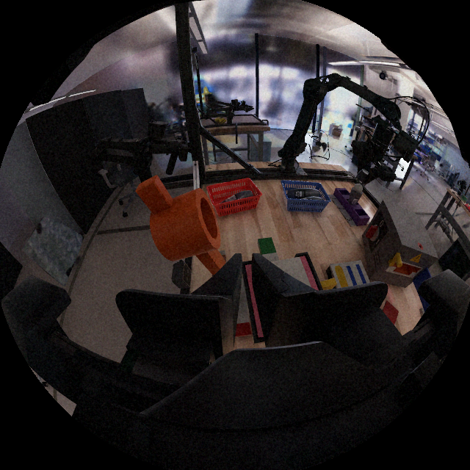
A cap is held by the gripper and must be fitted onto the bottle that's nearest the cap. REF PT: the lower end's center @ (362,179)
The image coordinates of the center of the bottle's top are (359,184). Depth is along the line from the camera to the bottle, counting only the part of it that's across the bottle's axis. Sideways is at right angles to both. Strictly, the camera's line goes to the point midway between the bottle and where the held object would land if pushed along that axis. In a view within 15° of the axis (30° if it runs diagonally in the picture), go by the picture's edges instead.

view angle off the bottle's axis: 68°
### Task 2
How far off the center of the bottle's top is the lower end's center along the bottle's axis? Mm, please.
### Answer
Hard to tell at this size: roughly 0 to 55 mm. A closer look would help.
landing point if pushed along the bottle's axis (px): (359,184)
